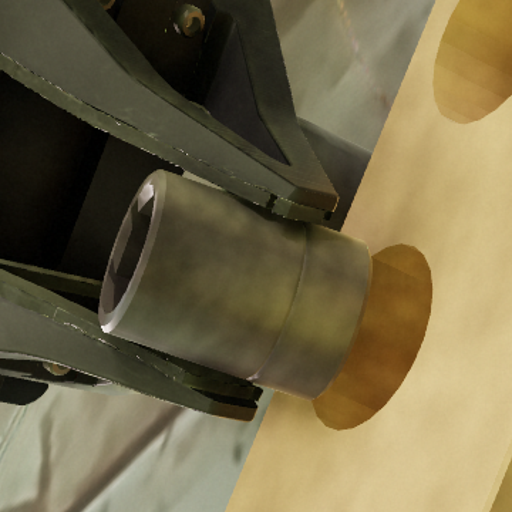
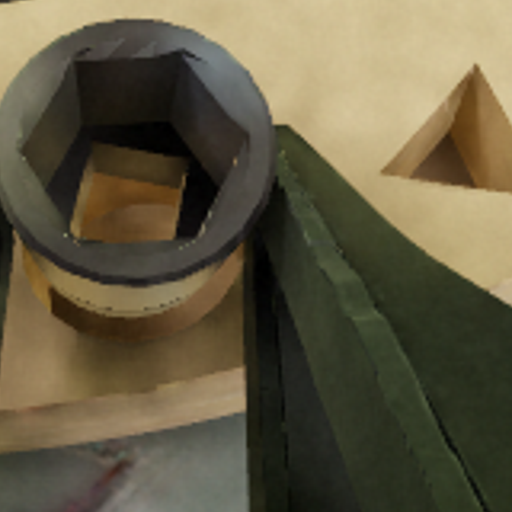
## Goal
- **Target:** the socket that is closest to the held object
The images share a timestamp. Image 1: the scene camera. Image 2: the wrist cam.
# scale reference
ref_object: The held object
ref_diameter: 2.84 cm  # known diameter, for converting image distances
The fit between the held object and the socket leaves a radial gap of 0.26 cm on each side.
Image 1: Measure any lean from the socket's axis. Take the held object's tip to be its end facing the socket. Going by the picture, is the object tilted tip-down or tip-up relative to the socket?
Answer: tip-up
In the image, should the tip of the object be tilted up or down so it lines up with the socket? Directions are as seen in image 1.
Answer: down
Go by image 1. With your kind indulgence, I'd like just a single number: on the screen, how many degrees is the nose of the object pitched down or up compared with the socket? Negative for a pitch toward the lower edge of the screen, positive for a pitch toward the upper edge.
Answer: +5°
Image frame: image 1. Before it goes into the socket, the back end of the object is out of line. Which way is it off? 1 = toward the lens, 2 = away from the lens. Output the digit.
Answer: 2
